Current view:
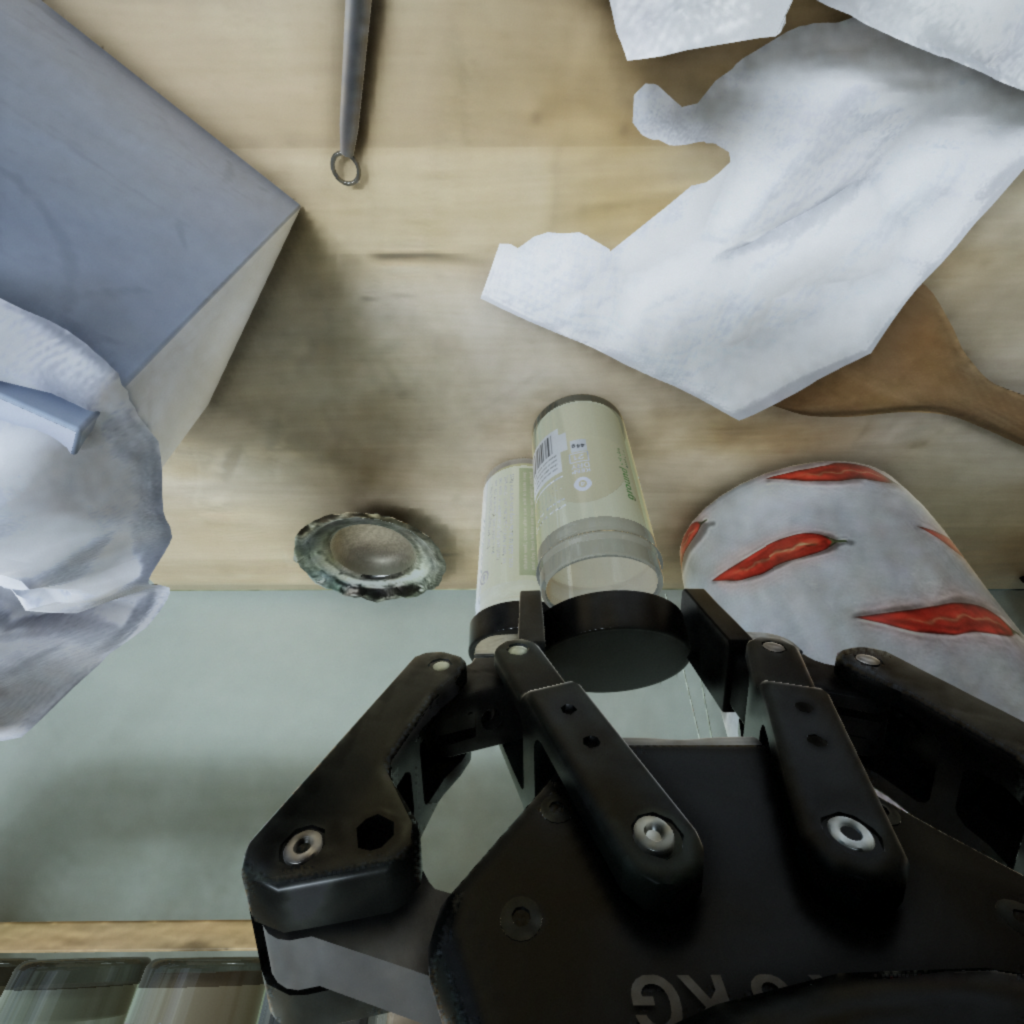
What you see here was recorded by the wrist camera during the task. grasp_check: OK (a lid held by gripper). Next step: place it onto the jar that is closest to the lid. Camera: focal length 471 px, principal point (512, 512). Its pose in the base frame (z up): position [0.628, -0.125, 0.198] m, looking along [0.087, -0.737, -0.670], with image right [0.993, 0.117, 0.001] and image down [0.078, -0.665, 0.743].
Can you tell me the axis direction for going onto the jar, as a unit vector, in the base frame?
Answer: [0.00, 0.00, -1.00]
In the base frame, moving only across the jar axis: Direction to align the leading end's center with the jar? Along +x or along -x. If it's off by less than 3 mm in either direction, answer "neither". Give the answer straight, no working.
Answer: neither
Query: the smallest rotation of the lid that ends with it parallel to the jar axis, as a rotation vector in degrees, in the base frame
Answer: [0, 0, 0]
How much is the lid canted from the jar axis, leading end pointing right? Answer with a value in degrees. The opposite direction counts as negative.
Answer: 0
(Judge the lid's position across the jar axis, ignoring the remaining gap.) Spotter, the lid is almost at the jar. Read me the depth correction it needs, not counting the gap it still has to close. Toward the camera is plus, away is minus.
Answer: -4 mm
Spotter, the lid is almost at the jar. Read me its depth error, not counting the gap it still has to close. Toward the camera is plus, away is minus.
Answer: +4 mm
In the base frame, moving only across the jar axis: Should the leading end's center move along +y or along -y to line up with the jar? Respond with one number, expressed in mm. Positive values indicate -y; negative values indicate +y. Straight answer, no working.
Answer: 4
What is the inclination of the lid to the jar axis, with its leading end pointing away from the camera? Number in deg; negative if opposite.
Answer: -1
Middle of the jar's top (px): (601, 590)
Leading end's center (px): (606, 629)
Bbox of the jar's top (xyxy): [540, 553, 664, 621]
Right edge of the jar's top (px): (664, 583)
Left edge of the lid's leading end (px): (534, 637)
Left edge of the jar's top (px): (540, 598)
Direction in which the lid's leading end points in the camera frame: [-0.01, -0.75, 0.66]
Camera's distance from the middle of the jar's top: 18.7 cm
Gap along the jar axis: 18 mm
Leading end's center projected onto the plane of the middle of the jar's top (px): (600, 585)
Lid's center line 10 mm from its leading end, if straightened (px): (611, 656)
